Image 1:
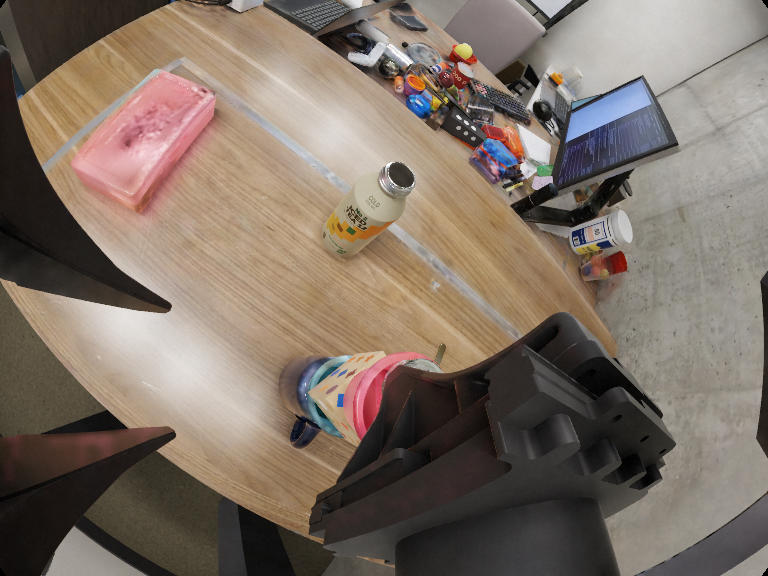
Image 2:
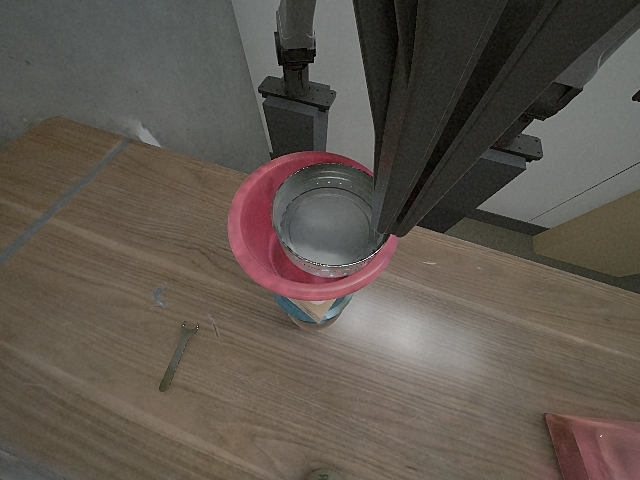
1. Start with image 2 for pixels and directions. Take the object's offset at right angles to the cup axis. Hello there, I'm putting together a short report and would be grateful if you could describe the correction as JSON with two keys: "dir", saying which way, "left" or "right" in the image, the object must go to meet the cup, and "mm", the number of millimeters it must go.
{"dir": "left", "mm": 6.3}
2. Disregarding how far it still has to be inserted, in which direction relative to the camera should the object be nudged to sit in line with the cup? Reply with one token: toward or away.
away
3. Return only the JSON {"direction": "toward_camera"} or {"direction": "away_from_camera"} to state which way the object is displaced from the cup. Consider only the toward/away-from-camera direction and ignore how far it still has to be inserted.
{"direction": "toward_camera"}
